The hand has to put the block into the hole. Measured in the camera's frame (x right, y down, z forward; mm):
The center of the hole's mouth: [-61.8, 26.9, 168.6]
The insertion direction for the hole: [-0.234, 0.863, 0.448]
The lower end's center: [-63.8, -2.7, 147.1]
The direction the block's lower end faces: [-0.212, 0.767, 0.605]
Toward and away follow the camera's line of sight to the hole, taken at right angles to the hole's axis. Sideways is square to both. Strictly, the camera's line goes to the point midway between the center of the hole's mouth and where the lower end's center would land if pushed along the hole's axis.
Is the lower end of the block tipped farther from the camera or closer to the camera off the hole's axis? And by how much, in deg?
9.8 degrees farther
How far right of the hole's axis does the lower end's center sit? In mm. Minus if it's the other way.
-12
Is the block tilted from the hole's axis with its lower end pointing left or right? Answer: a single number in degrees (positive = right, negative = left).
4.1
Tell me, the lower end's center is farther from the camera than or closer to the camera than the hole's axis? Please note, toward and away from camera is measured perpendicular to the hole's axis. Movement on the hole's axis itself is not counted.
Closer
